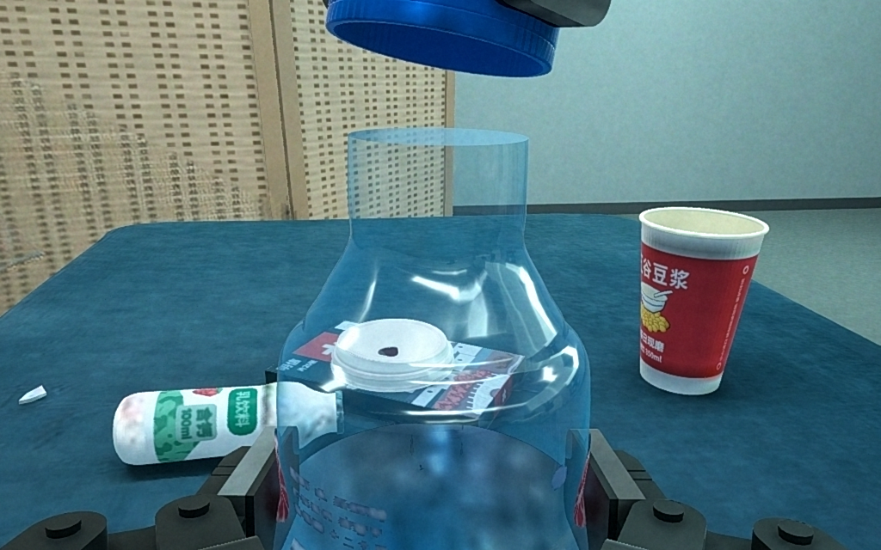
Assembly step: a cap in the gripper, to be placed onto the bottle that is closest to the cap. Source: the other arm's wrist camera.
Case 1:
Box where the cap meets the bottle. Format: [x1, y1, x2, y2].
[230, 0, 600, 370]
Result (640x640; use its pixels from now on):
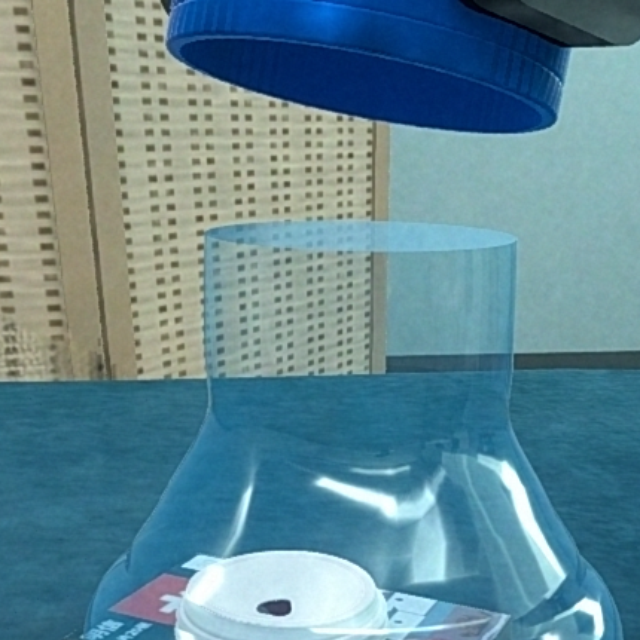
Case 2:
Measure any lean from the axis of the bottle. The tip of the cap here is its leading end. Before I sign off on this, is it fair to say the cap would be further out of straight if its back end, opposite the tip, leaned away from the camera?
Yes
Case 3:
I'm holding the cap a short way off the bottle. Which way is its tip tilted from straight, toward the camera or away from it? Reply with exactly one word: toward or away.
toward
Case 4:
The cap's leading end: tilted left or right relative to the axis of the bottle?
Left
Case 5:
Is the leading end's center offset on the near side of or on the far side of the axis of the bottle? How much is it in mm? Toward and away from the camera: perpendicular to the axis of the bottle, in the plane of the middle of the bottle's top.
0.3 mm to the near side
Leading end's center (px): (362, 90)
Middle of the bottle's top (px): (361, 232)
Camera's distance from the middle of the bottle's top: 12.1 cm
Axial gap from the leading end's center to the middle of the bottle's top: 14.5 mm
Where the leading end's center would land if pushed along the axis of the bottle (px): (360, 232)
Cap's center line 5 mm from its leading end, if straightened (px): (362, 38)
